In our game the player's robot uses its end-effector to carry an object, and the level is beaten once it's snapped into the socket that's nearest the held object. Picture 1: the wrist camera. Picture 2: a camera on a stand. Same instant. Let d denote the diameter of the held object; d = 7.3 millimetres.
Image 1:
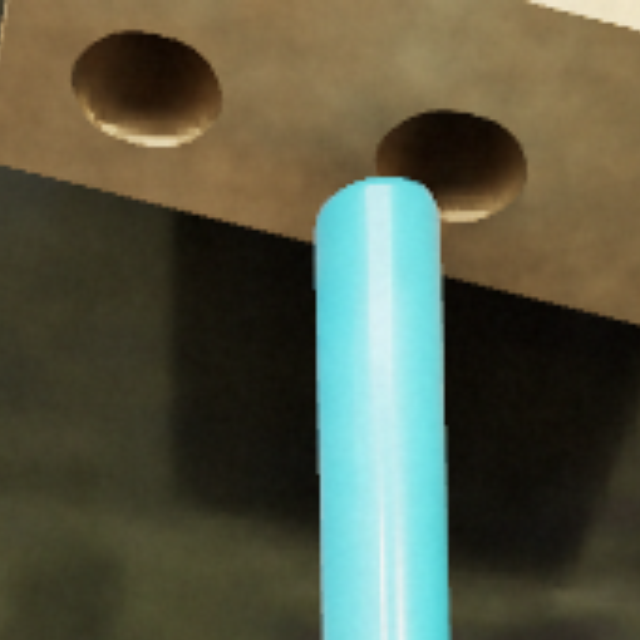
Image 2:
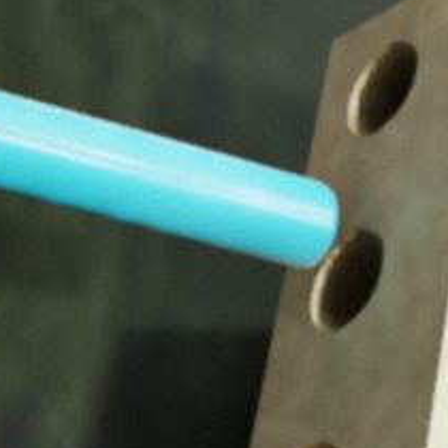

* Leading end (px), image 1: (376, 207)
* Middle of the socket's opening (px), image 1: (451, 167)
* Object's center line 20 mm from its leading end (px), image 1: (383, 534)
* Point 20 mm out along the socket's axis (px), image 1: (389, 479)
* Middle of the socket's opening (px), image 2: (346, 280)
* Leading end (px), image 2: (317, 227)
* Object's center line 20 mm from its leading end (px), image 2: (101, 167)
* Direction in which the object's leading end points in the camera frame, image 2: [0.92, 0.27, 0.30]
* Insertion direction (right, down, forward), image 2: [0.86, 0.46, 0.21]
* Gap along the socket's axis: 2.9 mm
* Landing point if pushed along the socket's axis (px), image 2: (346, 242)
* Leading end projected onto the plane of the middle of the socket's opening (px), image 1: (385, 162)
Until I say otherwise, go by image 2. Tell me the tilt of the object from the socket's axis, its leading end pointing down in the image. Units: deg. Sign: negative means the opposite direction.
-11
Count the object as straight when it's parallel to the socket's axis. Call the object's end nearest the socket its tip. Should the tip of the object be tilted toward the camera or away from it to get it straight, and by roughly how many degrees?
Toward the camera, 5°
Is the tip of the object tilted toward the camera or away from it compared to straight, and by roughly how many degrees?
Away from the camera, 5°
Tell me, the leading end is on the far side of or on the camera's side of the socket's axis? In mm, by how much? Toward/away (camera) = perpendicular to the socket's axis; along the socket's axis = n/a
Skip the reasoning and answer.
Far side, 2.8 mm
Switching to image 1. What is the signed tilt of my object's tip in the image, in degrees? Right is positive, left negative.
-12°
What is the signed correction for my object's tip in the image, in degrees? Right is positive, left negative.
12°
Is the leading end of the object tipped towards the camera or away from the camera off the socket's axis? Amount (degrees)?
Towards, 3 degrees
